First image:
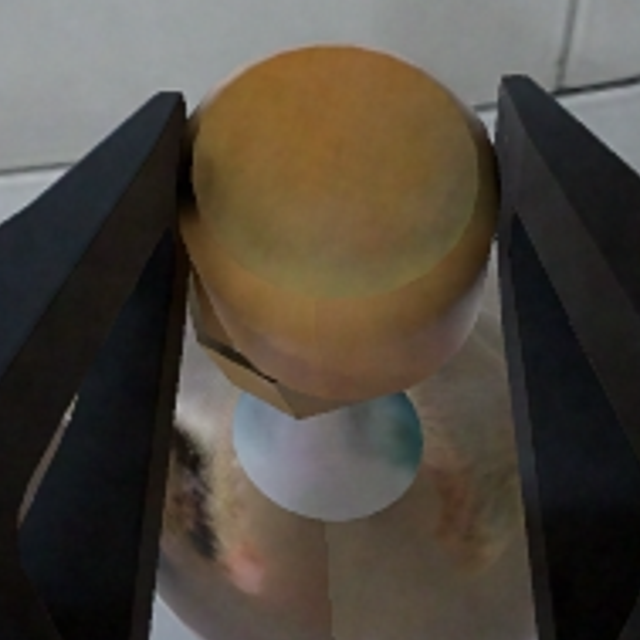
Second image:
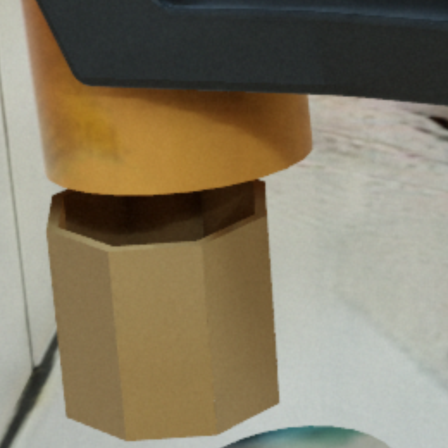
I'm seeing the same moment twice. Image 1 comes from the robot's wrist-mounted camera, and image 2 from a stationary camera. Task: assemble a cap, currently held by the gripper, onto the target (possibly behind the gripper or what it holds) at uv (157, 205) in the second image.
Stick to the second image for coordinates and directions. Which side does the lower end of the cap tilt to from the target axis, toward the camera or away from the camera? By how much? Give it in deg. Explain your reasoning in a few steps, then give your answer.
Lower end at (179, 156)
10 mm back along its center line: (171, 78)
If it were straight, that would be at (172, 81)
The difference has a component of 3.0 px away from the camera
At about 2.68 px/mm, that's 3.0 / 2.68 = 1.1 mm
Its rear end leans asin(1.1 / 10) = 6° that way, so its lower end points toward the camera
Answer: 6° toward

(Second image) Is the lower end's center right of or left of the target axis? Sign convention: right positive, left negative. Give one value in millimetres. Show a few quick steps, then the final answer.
Lower end at (179, 156), target at (157, 205)
Gap along the axis ≈ 3.4 mm
Pushed straight on, it lands at (181, 181)
Its miss has a component of 25.4 px right
Scale that way ≈ 8.09 px/mm
Offset = 25.4 / 8.09 = 3.1 mm
Answer: +3.1

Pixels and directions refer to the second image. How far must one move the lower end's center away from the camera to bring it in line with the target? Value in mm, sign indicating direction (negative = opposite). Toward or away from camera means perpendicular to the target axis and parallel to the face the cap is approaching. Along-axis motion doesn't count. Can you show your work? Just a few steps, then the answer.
The second image: lower end at (179, 156), target at (157, 205)
The first image: lower end at (346, 269), target at (288, 273)
Let g be the gap along the axis, d the offset away from the second image's camera, and s the offset to the right in the second image
s ≈ 3.1 mm
In the second image it looks 5.8 mm out along the axis: 0.92 g + 0.38 d = 5.8
In the first image it looks 6.7 mm across the axis (right is positive): 1.0 d - 0.07 s = 6.7
Solving: g = 3.4 mm, d = 6.9 mm
Answer: -6.9

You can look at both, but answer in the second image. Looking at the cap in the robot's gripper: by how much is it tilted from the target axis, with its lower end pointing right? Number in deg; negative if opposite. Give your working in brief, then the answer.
Lower end at (179, 156)
10 mm back along its center line: (171, 78)
If it were straight, that would be at (172, 81)
The difference has a component of 1.2 px left
At about 8.12 px/mm, that's 1.2 / 8.12 = 0.1 mm
Its rear end leans asin(0.1 / 10) = 1° that way, so its lower end points right
Answer: +1
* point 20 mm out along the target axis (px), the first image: (264, 217)
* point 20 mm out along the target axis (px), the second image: (144, 50)
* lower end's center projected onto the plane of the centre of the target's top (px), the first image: (348, 277)

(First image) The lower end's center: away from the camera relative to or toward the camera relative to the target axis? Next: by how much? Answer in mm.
3.1 mm toward

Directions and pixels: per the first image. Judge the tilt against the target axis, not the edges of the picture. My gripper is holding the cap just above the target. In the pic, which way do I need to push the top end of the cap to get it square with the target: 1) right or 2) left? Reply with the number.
2
